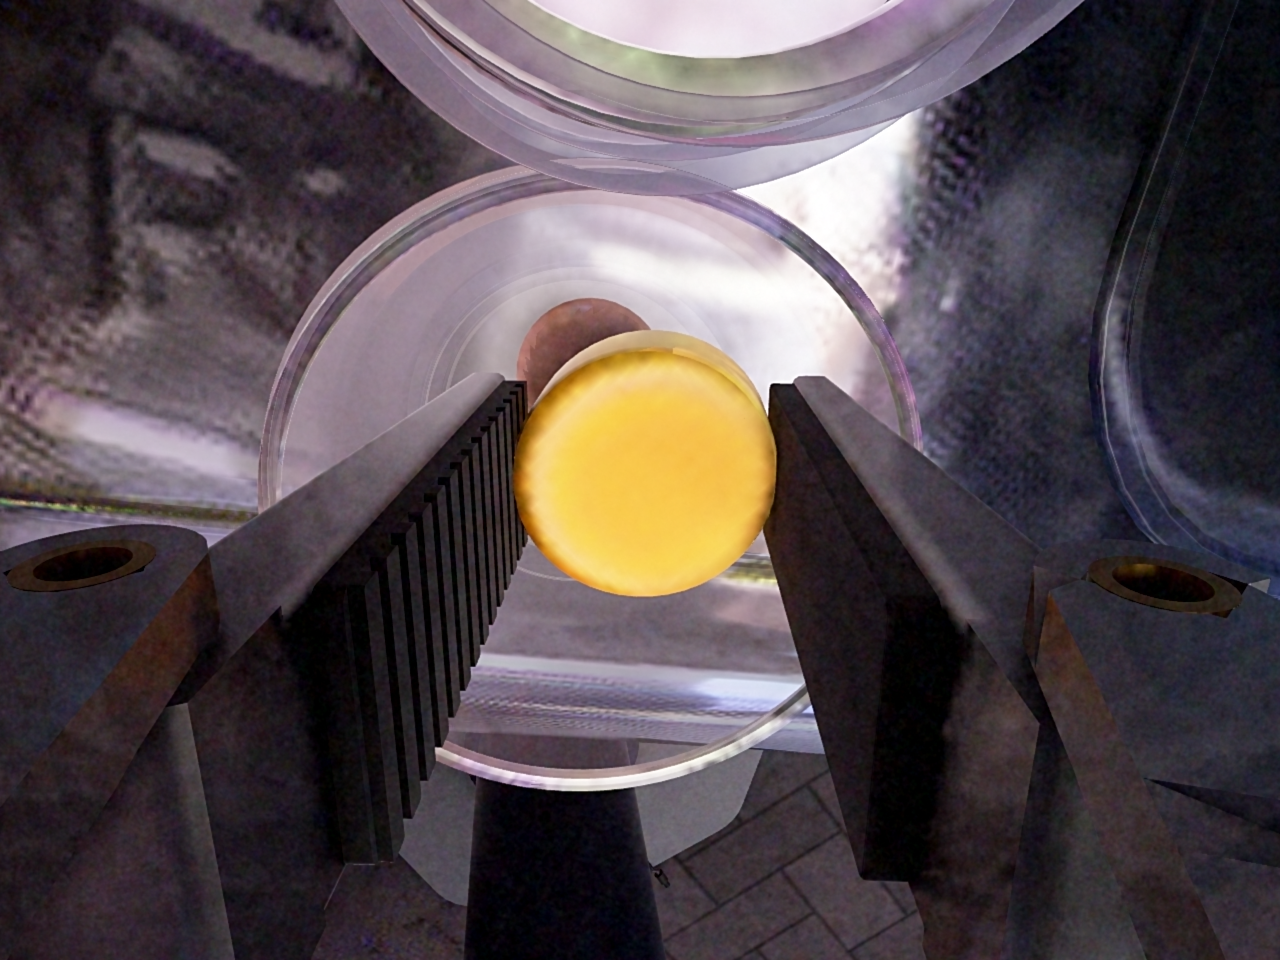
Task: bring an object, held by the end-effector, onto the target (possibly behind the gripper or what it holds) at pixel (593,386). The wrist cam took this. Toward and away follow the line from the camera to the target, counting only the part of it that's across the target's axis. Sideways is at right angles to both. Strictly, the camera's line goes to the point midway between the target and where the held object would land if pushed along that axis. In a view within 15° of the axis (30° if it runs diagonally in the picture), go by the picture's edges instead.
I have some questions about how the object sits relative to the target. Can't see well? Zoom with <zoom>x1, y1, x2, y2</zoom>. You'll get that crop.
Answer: <zoom>510, 250, 840, 580</zoom>
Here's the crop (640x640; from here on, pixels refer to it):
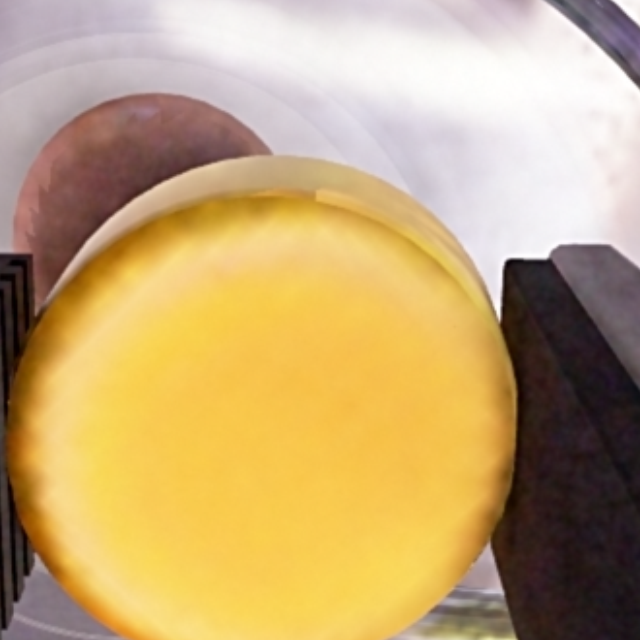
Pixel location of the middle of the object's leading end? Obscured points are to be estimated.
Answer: (266, 382)
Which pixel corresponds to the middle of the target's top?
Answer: (162, 264)
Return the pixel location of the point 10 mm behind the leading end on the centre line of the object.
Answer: (265, 431)
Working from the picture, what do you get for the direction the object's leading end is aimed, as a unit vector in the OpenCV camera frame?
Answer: [0.01, -0.34, 0.94]
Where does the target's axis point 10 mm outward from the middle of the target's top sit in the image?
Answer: (172, 295)
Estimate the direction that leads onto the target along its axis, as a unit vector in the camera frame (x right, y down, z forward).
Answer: [-0.13, -0.34, 0.93]
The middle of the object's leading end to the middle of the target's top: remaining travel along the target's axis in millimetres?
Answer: Hard to tell when looking along the axis: probably 18 to 33 mm. A side view would settle it.
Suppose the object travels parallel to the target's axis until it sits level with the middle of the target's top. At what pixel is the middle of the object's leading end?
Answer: (226, 296)
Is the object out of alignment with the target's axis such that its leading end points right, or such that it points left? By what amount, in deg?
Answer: 7.9° right
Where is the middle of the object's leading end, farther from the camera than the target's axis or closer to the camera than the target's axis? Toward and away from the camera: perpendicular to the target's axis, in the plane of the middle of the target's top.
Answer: farther
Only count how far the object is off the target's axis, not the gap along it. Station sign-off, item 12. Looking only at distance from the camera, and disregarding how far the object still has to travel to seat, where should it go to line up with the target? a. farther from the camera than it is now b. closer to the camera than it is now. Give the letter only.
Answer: b
